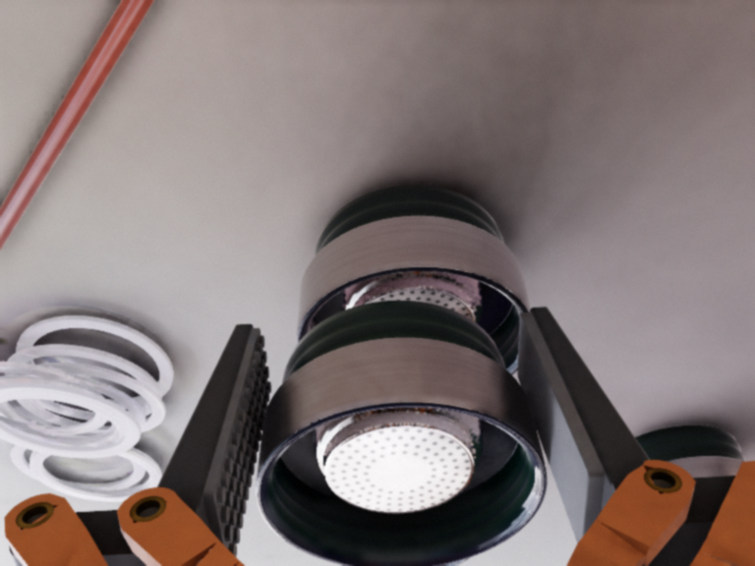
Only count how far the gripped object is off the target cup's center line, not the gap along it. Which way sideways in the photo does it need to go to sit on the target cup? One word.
right
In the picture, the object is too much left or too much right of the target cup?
Too much left
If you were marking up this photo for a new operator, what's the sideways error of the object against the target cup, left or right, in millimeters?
Left, 6.4 mm
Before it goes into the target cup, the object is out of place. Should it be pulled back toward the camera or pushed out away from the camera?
Pushed out
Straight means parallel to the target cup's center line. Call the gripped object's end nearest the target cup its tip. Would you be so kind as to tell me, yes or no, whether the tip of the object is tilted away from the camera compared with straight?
Yes
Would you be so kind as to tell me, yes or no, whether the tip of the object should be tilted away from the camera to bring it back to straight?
No
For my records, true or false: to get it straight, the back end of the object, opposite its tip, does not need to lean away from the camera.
False
